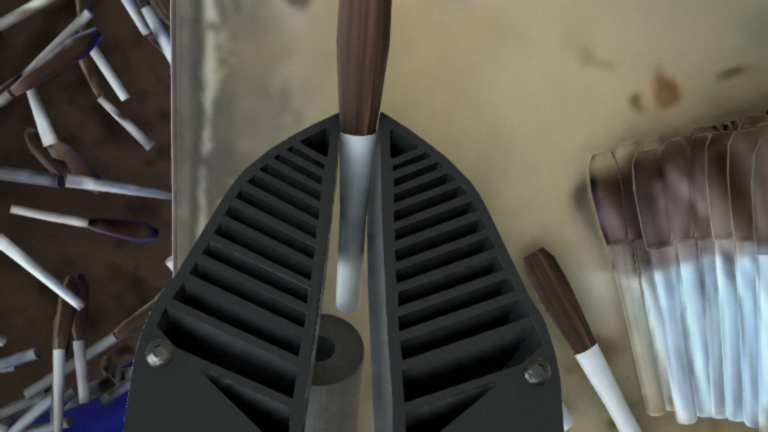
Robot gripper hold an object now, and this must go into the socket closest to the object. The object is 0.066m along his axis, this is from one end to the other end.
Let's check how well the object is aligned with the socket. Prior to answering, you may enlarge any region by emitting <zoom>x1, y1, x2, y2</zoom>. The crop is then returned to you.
<zoom>220, 180, 470, 430</zoom>
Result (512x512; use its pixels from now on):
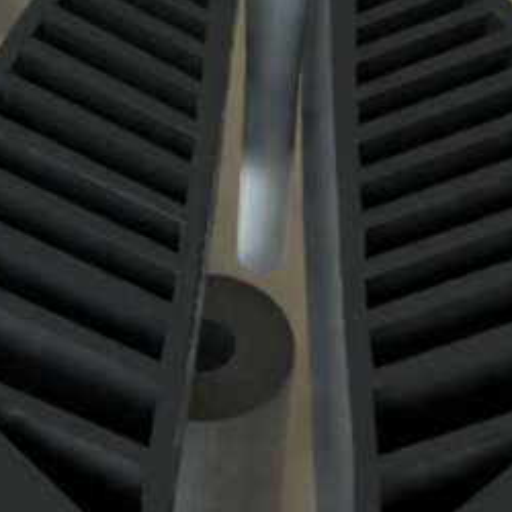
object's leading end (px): (261, 255)
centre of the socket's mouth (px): (203, 345)
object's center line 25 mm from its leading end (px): (273, 46)
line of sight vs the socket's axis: 37°
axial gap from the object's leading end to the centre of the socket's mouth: 3 mm
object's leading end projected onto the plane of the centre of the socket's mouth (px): (260, 273)
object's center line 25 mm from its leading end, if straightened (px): (274, 59)
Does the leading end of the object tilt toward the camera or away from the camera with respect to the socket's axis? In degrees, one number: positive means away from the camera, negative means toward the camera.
-3
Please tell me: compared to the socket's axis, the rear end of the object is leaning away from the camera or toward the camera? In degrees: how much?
away, 3°
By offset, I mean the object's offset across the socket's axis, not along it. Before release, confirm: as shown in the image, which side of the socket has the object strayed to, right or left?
Right
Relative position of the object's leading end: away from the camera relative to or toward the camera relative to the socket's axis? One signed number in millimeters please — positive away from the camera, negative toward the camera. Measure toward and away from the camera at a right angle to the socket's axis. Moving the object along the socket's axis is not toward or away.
+8
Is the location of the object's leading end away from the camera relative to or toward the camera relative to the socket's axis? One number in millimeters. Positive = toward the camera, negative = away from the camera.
-8
